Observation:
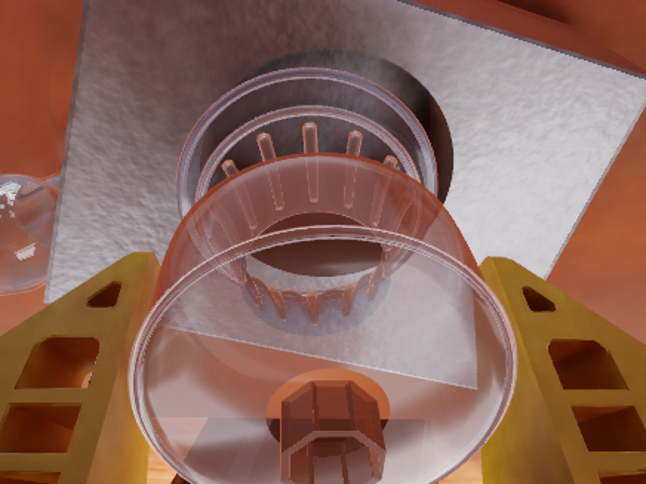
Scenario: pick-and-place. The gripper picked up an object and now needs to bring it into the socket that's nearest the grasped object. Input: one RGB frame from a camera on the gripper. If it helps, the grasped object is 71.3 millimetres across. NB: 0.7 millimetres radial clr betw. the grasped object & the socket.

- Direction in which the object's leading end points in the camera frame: [-0.06, -0.49, 0.87]
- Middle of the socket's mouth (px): (328, 173)
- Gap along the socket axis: 7.7 mm
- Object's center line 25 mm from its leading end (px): (312, 238)
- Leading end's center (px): (307, 189)

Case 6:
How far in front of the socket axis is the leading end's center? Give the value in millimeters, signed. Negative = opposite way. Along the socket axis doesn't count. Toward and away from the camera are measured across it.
-0.7

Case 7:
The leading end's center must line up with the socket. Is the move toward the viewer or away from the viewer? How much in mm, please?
Toward, 0.7 mm
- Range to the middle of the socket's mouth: 18.4 cm
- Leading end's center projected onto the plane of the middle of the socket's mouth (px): (307, 177)
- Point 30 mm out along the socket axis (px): (335, 226)

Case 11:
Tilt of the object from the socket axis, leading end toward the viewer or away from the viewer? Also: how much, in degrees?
Toward, 1°

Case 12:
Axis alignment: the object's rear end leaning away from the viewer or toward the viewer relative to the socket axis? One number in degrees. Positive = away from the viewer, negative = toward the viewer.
1
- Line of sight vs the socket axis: 26°

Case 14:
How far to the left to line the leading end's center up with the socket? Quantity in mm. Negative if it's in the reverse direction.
-6.1

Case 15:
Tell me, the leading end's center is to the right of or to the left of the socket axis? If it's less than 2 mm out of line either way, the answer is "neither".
Left
